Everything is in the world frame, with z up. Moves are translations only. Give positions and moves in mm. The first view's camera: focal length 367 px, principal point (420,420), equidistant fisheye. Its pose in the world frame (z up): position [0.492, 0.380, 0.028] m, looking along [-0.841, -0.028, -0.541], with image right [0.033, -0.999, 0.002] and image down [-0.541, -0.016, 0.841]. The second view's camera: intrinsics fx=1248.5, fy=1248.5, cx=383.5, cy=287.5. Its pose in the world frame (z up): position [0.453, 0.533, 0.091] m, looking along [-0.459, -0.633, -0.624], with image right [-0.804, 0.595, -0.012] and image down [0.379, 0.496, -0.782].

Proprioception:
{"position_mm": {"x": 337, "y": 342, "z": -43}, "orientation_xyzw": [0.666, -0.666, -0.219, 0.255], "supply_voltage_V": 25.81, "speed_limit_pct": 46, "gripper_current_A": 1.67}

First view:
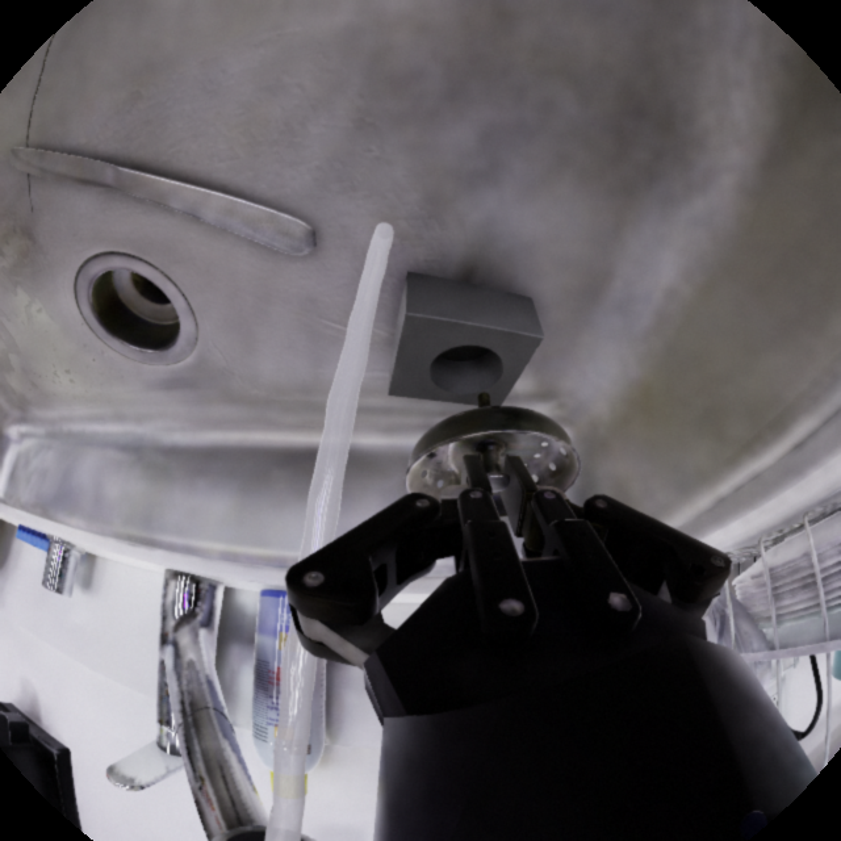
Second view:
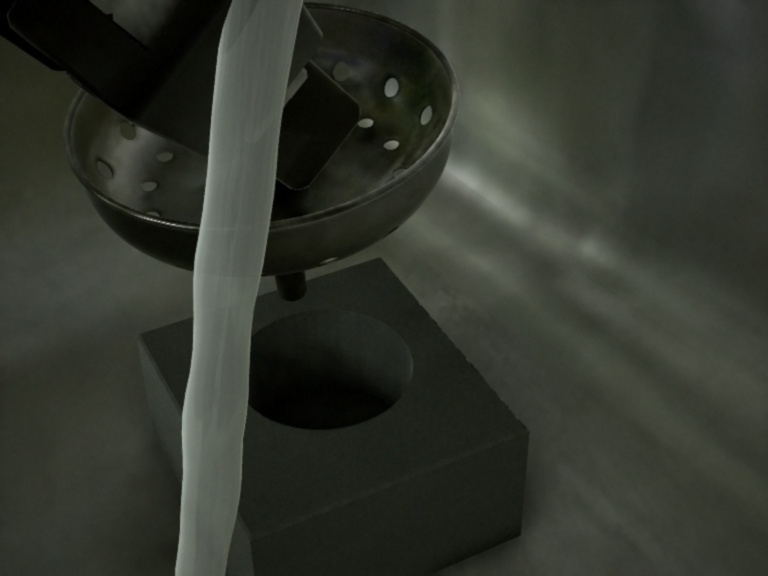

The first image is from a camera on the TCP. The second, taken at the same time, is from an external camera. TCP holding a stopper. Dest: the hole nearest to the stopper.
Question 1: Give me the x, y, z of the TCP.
{"x": 337, "y": 342, "z": -43}
